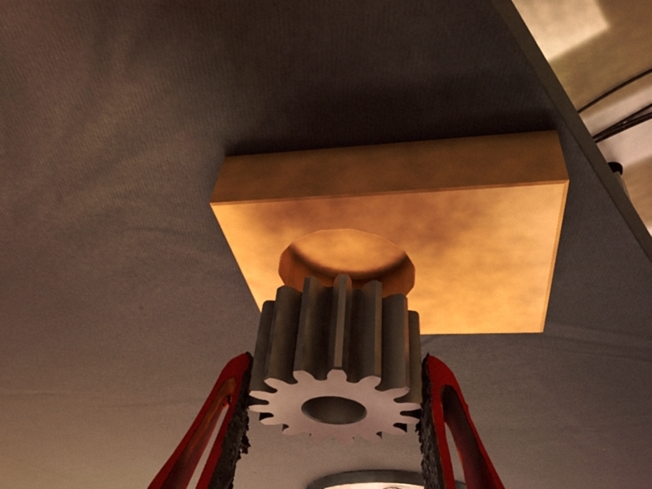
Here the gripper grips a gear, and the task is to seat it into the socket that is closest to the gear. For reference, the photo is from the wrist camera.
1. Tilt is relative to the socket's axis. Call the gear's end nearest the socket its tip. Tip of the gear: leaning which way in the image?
Left
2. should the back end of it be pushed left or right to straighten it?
left
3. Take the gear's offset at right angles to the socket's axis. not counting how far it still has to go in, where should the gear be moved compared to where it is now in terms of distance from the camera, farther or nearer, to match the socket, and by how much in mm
farther, 15.9 mm
